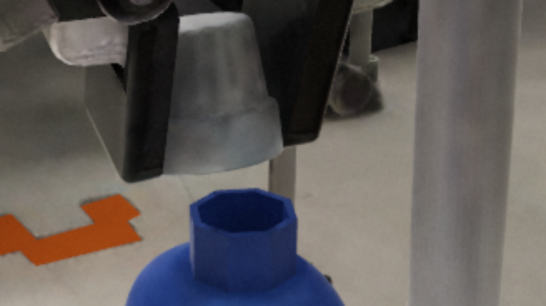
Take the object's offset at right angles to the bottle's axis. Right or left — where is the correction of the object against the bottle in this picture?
Right
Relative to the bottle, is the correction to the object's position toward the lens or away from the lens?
Away from the lens
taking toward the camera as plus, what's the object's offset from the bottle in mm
+7.6 mm
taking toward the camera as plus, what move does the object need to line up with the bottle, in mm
-7.6 mm
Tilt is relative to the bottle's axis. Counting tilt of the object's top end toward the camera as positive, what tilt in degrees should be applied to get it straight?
13°
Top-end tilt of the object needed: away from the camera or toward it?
The top end needs tilting 13° toward the camera.
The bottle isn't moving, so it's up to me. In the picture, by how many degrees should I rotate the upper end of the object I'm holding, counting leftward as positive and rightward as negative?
-7°
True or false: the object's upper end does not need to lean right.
false
